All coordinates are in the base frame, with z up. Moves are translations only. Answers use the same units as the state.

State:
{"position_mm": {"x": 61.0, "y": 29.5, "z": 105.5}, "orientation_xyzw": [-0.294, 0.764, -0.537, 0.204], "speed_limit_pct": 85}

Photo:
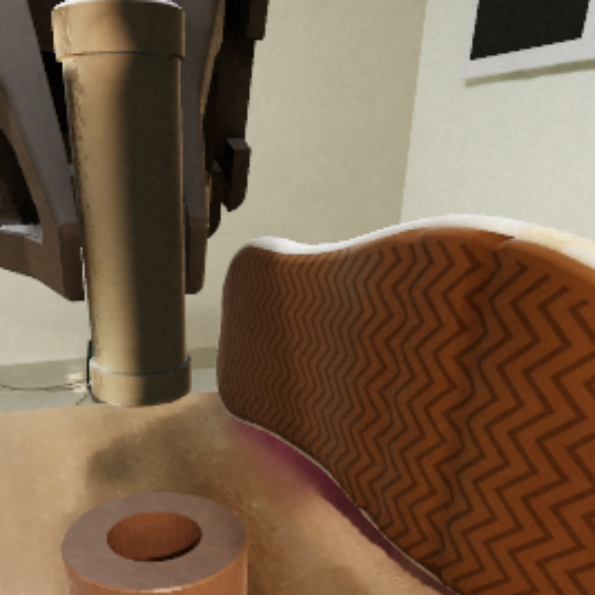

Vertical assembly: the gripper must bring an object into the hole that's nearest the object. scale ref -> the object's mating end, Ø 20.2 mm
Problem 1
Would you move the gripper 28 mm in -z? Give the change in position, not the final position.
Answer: {"x": 0.0, "y": 0.0, "z": -28.0}
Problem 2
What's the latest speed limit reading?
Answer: 85%
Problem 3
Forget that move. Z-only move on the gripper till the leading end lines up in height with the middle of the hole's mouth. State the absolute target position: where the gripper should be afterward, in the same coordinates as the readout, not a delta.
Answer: {"x": 61.0, "y": 29.5, "z": 71.9}
